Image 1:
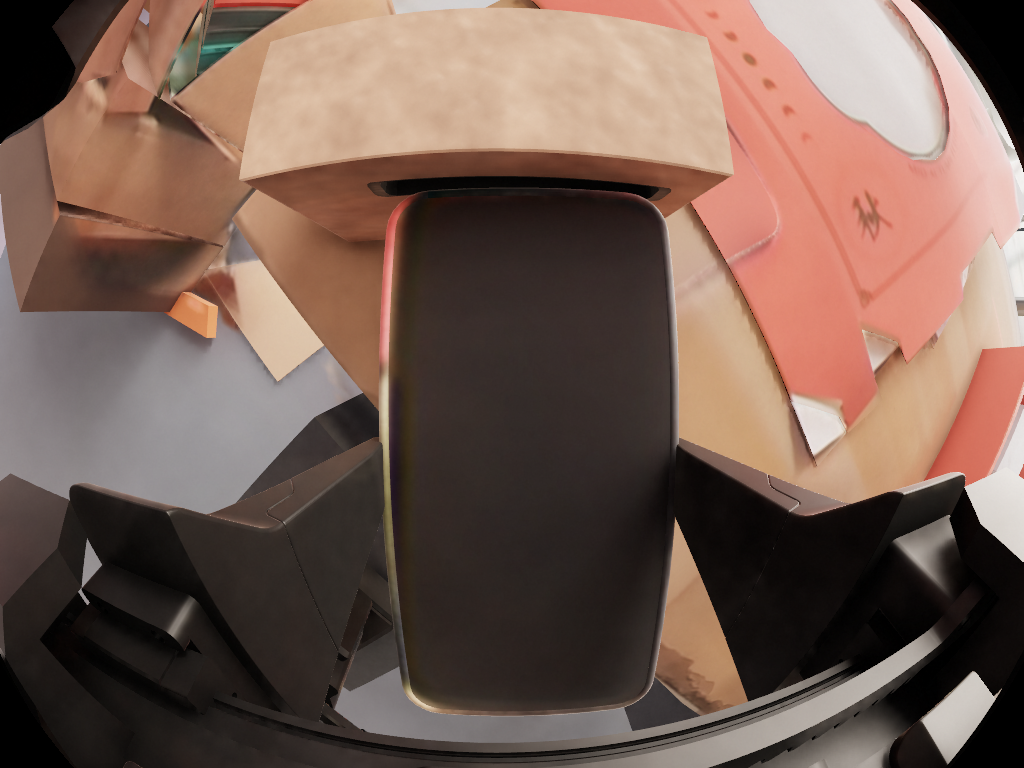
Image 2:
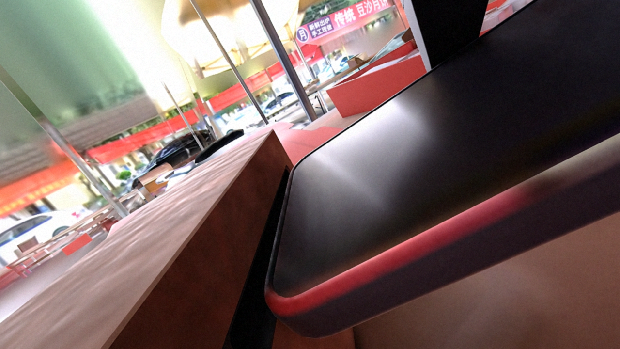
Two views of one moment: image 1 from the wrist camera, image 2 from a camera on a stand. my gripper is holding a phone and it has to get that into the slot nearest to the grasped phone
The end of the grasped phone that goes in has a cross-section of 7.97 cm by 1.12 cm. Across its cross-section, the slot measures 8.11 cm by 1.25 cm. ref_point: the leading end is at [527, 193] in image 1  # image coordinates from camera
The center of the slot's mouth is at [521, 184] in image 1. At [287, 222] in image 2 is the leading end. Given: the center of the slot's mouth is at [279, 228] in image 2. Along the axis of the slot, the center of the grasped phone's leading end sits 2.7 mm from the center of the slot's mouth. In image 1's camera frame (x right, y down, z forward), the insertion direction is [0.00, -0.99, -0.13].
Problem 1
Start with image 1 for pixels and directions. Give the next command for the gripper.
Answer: Tilt the phone's rear end 9 degrees farther from the camera, pivoting on its leading end. Move the phone 1.9 mm left. Then push it straight in.
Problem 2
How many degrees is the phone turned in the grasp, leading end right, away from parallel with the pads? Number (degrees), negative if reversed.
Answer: -1
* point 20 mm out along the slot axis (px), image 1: [521, 250]
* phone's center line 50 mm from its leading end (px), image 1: [530, 365]
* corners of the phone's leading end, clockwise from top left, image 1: [409, 189], [645, 191], [634, 206], [416, 205]
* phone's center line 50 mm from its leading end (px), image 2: [427, 138]
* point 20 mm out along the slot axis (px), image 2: [335, 206]
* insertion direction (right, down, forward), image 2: [-0.89, 0.40, 0.21]
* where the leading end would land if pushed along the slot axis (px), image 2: [280, 225]
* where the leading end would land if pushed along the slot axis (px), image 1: [527, 185]
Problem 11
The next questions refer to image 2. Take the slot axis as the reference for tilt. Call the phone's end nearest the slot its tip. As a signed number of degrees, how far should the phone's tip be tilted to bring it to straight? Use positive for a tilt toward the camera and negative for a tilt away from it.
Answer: +5°
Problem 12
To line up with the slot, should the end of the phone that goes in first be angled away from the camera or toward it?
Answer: toward
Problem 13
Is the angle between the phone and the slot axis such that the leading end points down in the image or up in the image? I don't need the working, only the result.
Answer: down
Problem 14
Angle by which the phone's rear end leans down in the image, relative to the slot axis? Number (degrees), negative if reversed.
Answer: -8
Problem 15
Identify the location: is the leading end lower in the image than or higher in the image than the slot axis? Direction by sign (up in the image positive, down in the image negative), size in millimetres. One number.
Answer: 0.8
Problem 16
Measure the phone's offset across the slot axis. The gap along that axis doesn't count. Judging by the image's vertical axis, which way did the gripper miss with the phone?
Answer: Up
